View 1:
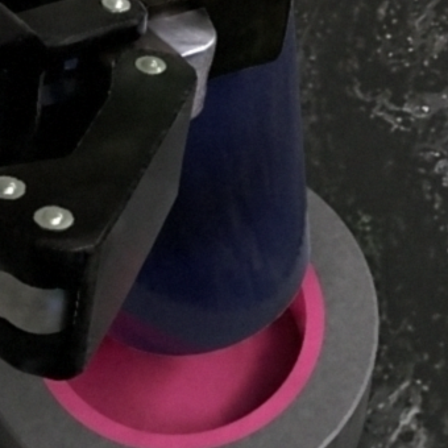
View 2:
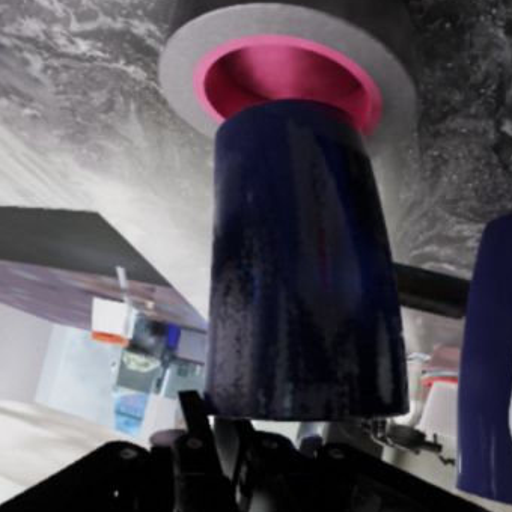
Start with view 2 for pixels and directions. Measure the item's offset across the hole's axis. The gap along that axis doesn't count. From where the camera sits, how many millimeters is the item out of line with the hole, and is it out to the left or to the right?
2.1 mm, to the right
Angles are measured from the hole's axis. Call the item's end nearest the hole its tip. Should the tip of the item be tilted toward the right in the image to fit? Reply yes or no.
yes
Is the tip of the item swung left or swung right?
It's swung left.
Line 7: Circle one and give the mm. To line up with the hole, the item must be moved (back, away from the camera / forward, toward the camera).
Forward, toward the camera, 10.2 mm
